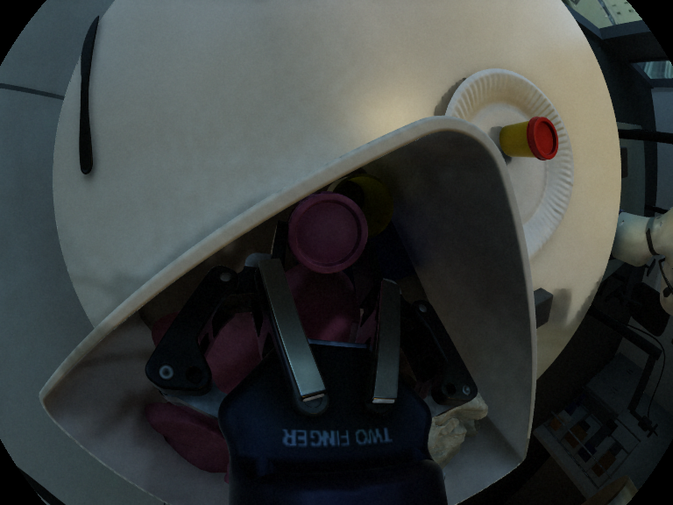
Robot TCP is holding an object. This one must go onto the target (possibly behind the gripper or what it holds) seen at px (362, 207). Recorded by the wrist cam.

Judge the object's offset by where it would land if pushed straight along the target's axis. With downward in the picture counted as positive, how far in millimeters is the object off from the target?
+12.5 mm
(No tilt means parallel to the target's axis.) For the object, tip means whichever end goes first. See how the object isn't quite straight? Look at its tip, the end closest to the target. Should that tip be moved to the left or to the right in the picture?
Right
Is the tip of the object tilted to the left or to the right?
The tip is tilted to the left.
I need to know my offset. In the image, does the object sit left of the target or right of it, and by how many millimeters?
Left of it, 26.1 mm
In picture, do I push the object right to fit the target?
Yes
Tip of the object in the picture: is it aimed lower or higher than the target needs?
lower
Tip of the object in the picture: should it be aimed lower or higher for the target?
higher
